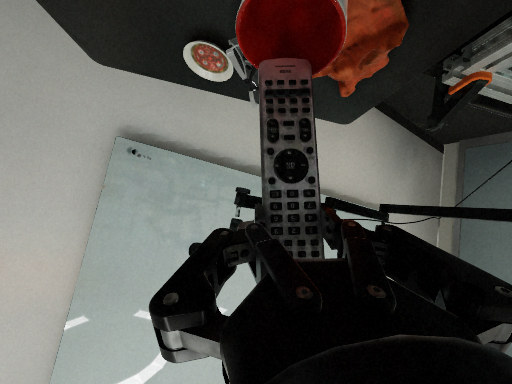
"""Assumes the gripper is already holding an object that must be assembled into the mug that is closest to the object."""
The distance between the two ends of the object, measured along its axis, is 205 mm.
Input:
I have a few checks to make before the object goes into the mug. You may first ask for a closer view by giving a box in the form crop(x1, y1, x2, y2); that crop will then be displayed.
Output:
crop(130, 0, 420, 290)
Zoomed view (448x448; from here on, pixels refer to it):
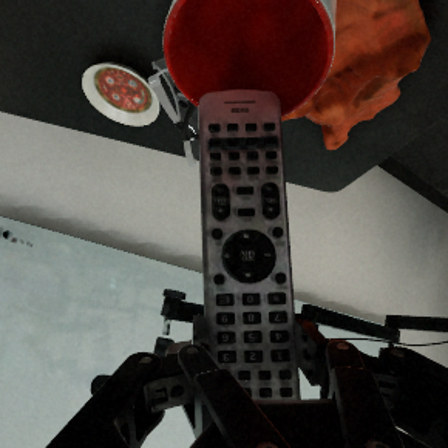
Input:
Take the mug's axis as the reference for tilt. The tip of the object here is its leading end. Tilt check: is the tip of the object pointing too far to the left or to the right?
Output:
left
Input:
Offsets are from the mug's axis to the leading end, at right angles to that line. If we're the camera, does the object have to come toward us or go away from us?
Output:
toward us
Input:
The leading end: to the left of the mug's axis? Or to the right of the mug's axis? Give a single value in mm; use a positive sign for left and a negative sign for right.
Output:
0.9
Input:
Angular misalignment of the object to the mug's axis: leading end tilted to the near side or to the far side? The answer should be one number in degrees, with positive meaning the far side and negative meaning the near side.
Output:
1.7
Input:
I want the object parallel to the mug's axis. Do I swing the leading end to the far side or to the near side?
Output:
Near side
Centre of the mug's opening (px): x=243, y=66
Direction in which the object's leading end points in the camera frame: [-0.03, -0.99, 0.13]
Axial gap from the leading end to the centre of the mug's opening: 2.8 mm
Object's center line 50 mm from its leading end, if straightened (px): x=222, y=174
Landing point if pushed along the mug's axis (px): x=237, y=93
